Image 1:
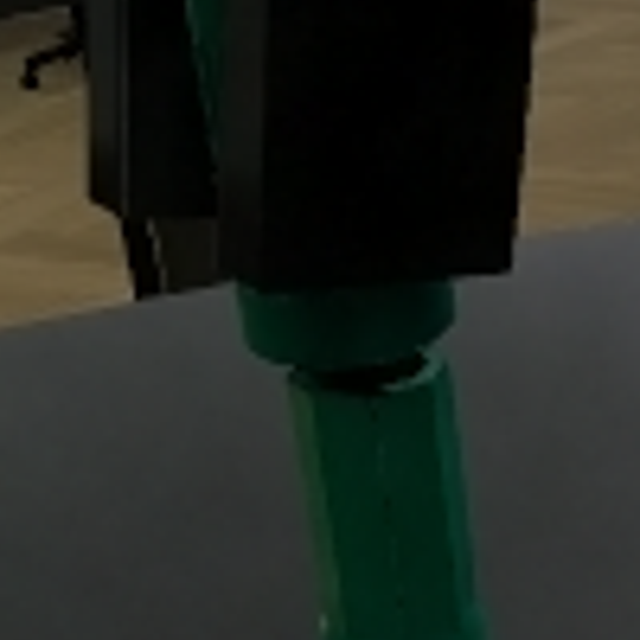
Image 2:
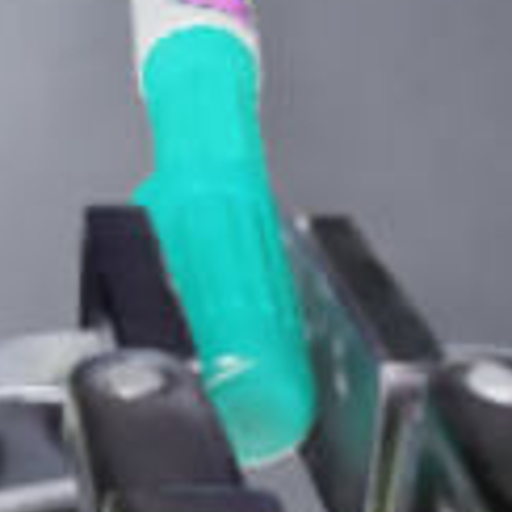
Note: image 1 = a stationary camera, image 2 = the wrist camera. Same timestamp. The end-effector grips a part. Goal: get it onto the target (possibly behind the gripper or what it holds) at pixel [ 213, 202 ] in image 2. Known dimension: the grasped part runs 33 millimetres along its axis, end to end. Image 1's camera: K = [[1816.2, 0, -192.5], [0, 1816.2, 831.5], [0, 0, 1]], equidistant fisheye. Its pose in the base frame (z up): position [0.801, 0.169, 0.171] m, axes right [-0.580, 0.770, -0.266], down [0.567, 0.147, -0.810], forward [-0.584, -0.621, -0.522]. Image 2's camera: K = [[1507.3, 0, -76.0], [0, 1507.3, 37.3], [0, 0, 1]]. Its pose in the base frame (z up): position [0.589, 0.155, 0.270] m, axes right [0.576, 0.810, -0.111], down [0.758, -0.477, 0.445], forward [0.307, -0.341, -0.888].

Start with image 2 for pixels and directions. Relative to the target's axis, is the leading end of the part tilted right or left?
left

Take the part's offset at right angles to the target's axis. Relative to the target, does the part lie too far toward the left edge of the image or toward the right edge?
It lies too far toward the left edge.

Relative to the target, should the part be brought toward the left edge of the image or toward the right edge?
It should be brought toward the right edge.

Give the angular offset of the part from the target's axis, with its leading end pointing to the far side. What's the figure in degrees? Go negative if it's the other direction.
-3

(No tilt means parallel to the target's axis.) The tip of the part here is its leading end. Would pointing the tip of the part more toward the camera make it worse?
Yes
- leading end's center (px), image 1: [347, 322]
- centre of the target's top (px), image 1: [367, 366]
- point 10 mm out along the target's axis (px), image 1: [348, 246]
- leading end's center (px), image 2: [199, 218]
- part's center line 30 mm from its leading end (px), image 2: [239, 401]
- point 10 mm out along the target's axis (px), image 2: [218, 251]
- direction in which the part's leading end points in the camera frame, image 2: [0.03, -0.49, 0.87]
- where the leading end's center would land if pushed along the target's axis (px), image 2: [198, 202]
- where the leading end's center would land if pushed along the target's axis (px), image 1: [353, 362]
